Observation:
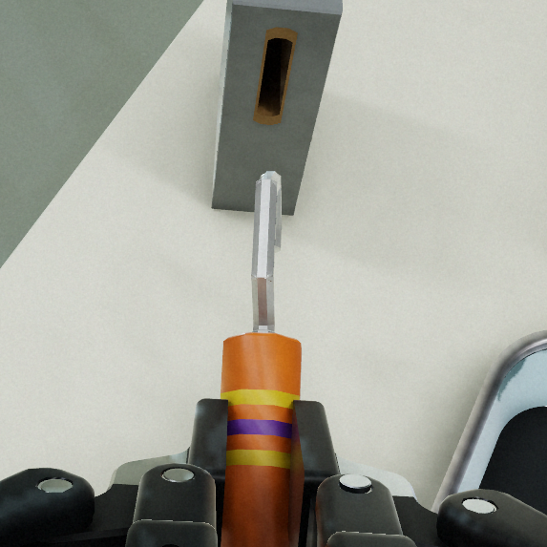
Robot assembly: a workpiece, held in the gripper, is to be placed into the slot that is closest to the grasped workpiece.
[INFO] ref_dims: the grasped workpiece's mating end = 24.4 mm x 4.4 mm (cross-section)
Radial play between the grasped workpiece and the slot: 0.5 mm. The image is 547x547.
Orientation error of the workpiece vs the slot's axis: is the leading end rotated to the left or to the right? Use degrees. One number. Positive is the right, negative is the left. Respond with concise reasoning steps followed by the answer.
Leading end at [271, 171]
50 mm back along its center line: [260, 396]
If it were straight, that would be at [264, 379]
The difference has a component of 3.3 px to the left
At about 4.99 px/mm, that's 3.3 / 4.99 = 0.7 mm
Its back end leans asin(0.7 / 50) = 1° that way, so its leading end points to the right
=> 1

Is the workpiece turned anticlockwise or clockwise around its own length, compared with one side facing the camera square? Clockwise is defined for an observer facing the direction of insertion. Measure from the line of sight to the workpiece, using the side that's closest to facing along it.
anticlockwise

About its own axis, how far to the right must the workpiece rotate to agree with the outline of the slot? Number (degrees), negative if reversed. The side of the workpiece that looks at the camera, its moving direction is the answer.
9

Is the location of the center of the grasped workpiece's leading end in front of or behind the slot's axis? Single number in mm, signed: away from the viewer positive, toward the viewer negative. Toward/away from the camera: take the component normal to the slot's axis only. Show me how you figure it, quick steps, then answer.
Leading end at [271, 171], slot at [274, 79]
Gap along the axis ≈ 26.7 mm
Pushed straight in, it lands at [273, 78]
Its miss has a component of 1.2 px toward the viewer
Scale that way ≈ 3.07 px/mm
Offset = 1.2 / 3.07 = 0.4 mm
=> -0.4

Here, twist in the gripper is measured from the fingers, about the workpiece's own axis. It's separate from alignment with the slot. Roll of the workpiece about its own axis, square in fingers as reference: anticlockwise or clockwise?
anticlockwise

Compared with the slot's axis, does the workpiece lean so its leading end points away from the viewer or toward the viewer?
toward

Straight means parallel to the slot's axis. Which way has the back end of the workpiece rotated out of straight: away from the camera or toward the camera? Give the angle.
Away from the camera, 12°
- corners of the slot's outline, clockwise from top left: [268, 37], [293, 39], [279, 117], [256, 115]
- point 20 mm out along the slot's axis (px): [271, 148]
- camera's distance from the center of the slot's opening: 23.0 cm
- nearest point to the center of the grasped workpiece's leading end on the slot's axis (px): [271, 172]
